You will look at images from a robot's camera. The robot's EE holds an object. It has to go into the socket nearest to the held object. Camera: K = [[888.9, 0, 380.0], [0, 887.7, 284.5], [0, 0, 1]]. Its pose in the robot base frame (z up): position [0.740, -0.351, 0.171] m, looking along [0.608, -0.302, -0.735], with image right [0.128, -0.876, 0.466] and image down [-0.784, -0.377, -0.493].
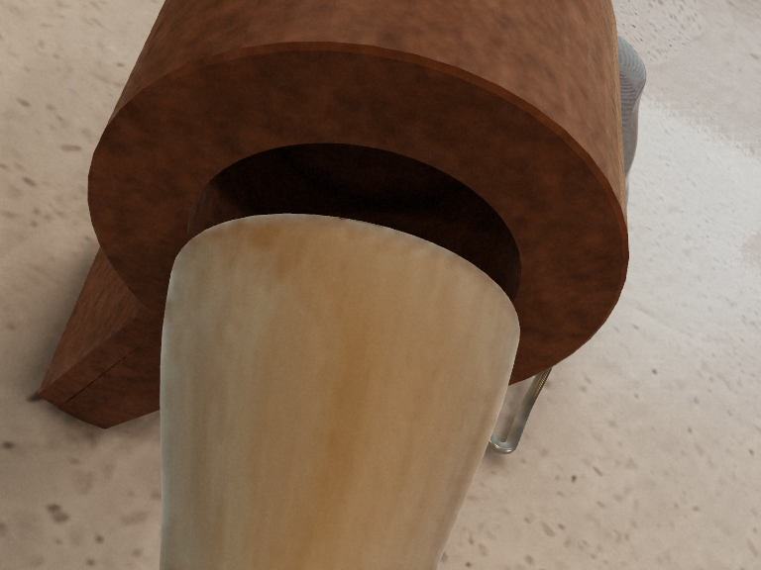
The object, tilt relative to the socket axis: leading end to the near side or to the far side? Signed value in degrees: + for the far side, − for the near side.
-12
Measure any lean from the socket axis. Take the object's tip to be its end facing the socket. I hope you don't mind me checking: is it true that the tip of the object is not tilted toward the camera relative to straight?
No
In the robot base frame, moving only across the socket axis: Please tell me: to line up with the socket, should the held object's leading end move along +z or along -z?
-z
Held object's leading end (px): [348, 289]
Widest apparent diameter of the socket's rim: 336 px
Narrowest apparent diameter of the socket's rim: 208 px
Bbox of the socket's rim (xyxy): [187, 143, 521, 357]
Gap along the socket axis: 7.1 mm
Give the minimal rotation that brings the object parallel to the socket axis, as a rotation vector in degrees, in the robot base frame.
[0, 11, -4]
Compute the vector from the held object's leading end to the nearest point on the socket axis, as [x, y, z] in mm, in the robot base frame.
[0.0, -1.2, -3.5]
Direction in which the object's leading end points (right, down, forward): [0.16, -0.89, 0.43]
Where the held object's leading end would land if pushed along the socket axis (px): [356, 249]
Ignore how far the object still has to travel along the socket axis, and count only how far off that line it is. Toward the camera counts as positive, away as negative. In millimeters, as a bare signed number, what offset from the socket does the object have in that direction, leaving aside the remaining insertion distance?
3.7
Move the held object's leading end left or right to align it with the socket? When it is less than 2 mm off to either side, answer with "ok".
ok
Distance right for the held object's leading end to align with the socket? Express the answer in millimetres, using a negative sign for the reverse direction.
0.0
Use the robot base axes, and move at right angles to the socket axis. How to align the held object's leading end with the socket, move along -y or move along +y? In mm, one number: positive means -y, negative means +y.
+1.2
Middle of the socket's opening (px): [352, 265]
